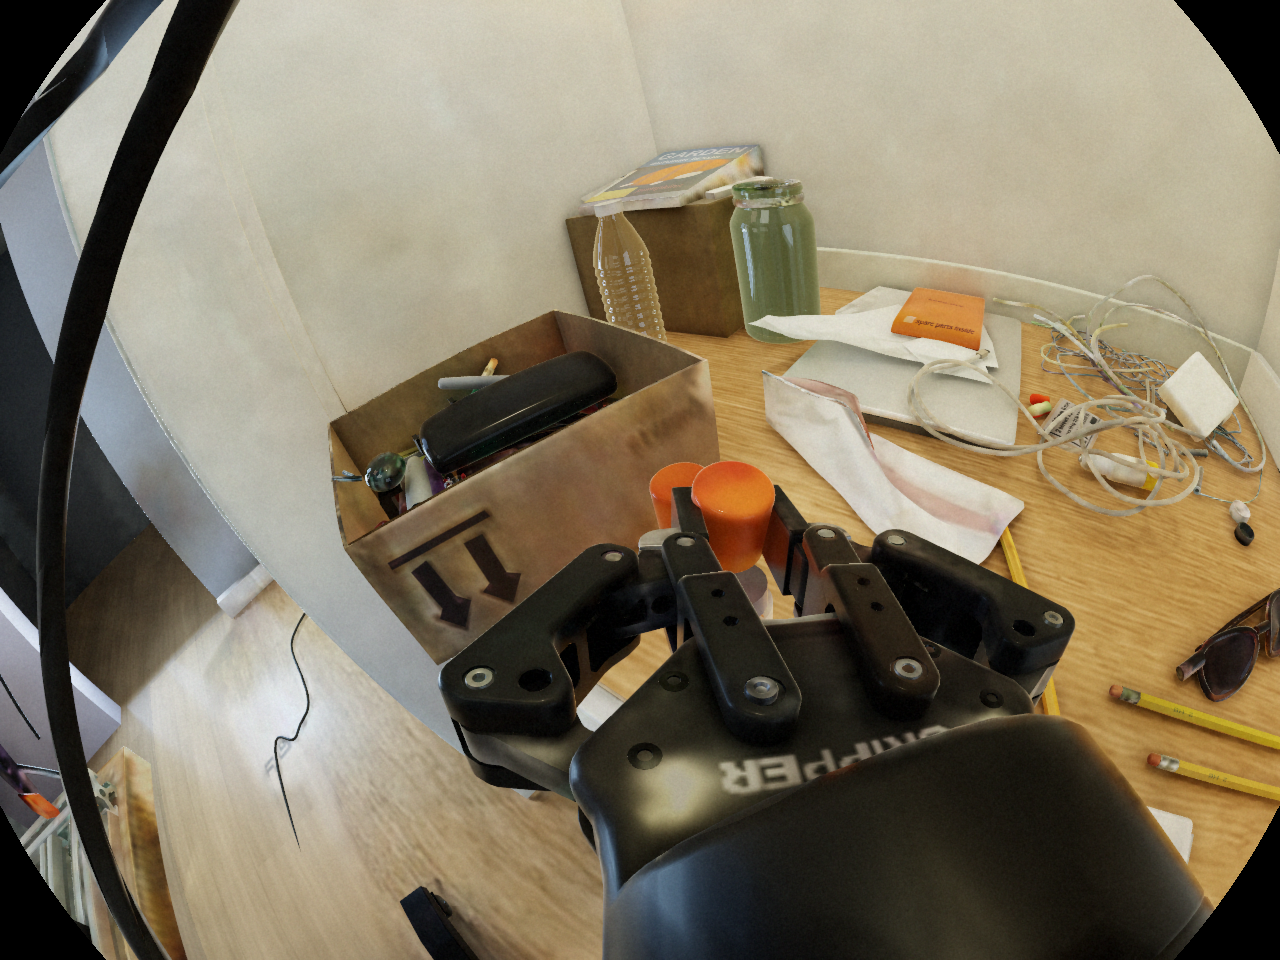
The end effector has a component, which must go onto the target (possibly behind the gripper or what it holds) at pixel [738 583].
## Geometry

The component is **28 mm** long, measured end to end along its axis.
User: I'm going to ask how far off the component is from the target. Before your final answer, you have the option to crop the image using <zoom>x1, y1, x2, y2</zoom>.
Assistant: <zoom>610, 430, 810, 630</zoom>
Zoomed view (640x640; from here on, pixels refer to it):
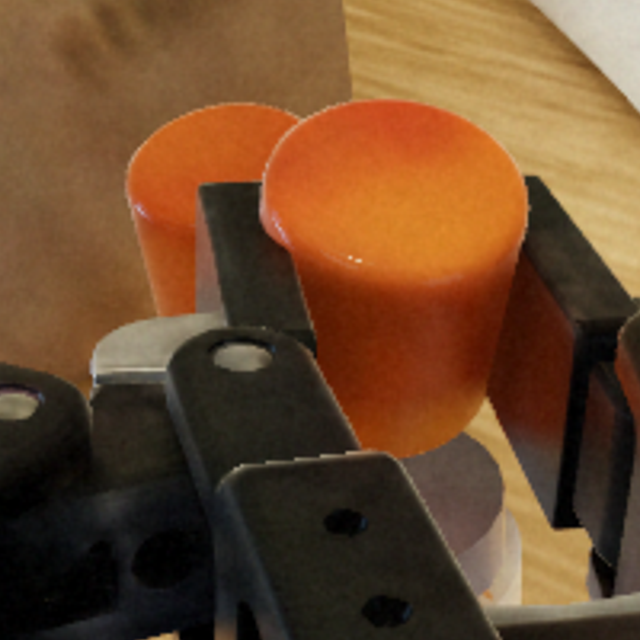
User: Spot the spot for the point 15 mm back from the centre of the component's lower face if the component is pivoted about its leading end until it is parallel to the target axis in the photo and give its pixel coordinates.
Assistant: [356, 264]
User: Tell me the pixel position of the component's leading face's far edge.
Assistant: [361, 273]
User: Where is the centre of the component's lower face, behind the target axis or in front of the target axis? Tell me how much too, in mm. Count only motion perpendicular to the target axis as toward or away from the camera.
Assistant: Behind, 5 mm
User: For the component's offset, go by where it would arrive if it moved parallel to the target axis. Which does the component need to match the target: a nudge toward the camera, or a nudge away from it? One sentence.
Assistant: It needs a nudge toward the camera.
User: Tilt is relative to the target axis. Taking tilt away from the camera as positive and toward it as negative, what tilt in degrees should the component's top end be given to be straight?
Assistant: +4°
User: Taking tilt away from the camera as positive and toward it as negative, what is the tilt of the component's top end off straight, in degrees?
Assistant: -4°
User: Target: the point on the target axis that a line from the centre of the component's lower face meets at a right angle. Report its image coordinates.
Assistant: [401, 392]
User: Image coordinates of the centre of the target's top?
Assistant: [411, 491]
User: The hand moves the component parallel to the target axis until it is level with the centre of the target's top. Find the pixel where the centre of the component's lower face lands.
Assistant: [382, 463]
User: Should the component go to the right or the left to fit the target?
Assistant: It should go to the right.
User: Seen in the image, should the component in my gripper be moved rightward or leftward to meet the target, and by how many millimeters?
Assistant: Rightward, 3 mm
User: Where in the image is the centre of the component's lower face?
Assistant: [369, 363]
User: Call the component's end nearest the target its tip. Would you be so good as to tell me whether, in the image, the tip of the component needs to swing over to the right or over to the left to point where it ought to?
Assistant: It needs to swing 11° over to the right.
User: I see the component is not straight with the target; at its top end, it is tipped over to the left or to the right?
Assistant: It is tipped to the right.
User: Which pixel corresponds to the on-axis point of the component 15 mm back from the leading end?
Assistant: [385, 270]
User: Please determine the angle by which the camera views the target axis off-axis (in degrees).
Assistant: 39°
